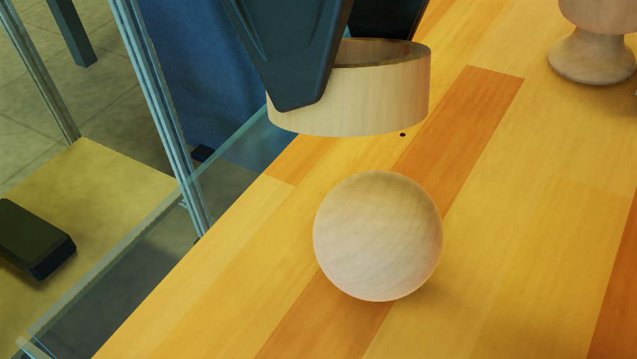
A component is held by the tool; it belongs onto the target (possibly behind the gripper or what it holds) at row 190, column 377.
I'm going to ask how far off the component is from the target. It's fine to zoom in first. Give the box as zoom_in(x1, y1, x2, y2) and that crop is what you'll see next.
zoom_in(220, 50, 440, 270)
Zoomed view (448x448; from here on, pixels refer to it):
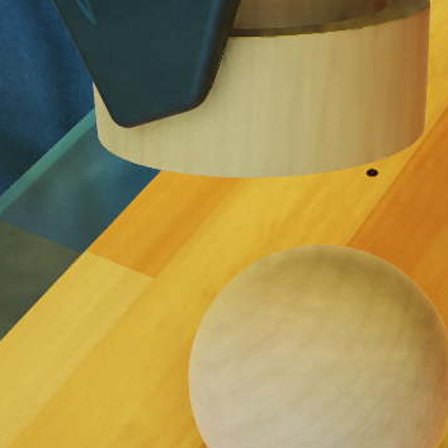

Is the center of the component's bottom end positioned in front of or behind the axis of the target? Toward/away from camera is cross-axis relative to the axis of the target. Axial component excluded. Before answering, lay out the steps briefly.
Leading end at (259, 124), target at (321, 287)
Gap along the axis ≈ 26.0 mm
Pushed straight on, it lands at (266, 267)
Its miss has a component of 20.8 px away from the viewer
Scale that way ≈ 5.07 px/mm
Offset = 20.8 / 5.07 = 4.1 mm
So: Behind

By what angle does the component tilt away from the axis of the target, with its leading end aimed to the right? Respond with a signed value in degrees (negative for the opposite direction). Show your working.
Leading end at (259, 124)
10 mm back along its center line: (258, 46)
If it were straight, that would be at (256, 58)
The difference has a component of 1.4 px to the right
At about 8.22 px/mm, that's 1.4 / 8.22 = 0.2 mm
Its tail end leans asin(0.2 / 10) = 1° that way, so its leading end points to the left
So: -1

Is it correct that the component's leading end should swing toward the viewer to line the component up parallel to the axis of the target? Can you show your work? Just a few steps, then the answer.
If it were straight, the component would be seen about 52° from end-on
It's seen about 74° from end-on
Its tail end leans 74 - 52 = 22° away from the viewer, so its leading end points toward the viewer
So: No
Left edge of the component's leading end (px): (99, 127)
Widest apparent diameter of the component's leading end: 326 px
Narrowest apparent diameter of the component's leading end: 94 px
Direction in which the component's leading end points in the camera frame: [0.04, 0.91, 0.40]
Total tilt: 22°
